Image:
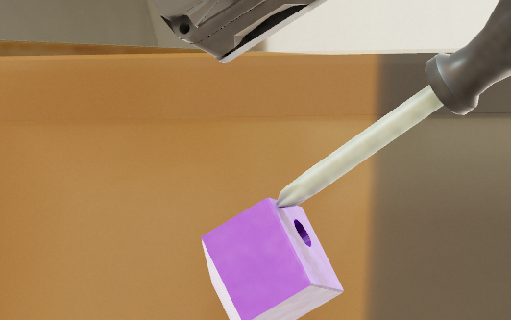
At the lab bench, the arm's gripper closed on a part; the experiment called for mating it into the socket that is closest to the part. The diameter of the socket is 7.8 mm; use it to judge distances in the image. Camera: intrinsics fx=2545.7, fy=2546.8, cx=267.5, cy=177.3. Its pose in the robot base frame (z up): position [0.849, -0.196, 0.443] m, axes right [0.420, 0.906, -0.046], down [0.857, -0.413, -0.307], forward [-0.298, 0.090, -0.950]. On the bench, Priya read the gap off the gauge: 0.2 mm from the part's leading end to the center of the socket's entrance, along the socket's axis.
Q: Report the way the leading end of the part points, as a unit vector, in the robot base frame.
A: [0.01, -0.85, -0.53]
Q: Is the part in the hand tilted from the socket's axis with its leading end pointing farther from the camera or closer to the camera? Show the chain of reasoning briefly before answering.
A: If it were straight, the part would be seen about 75° from end-on
It's seen about 65° from end-on
Its back end leans 75 - 65 = 10° closer to the camera, so its leading end points farther from the camera
=> Farther
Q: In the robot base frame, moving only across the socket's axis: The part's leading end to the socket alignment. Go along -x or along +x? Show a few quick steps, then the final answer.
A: Move down in the image ≈ 8.8 mm, along [0.96, 0.11, -0.27]
Move farther from the camera ≈ 7.6 mm, along [-0.29, 0.35, -0.89]
x: 8.8 × 0.96 + 7.6 × -0.29 = 6.2 mm
=> +x
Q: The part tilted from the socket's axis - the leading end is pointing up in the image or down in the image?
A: Down
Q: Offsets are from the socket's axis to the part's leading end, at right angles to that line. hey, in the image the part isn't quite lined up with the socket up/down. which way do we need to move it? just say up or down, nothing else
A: down
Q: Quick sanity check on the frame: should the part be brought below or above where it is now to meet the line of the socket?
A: Below
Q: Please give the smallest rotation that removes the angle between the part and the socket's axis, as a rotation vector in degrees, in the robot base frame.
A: [-11, 0, -1]
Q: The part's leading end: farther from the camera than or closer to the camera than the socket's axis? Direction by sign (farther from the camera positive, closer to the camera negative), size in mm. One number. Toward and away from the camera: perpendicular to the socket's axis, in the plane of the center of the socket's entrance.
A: -7.6
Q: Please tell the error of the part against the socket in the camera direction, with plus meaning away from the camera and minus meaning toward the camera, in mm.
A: -7.6 mm
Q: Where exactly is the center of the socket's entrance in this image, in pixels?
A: x=302, y=233
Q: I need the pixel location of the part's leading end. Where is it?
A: x=278, y=205
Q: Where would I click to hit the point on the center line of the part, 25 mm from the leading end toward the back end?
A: x=356, y=150
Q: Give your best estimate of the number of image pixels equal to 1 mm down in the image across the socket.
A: 4.1
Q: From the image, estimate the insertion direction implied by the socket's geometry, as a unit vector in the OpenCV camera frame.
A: [-0.83, 0.50, 0.26]
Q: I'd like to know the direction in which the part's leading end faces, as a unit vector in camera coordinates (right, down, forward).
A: [-0.74, 0.52, 0.42]
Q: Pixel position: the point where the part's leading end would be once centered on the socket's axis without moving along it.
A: x=303, y=232
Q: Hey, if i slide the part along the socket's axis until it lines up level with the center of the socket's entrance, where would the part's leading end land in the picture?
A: x=277, y=206
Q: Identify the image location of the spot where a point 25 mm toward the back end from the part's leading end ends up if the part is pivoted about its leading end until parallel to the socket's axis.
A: x=364, y=154
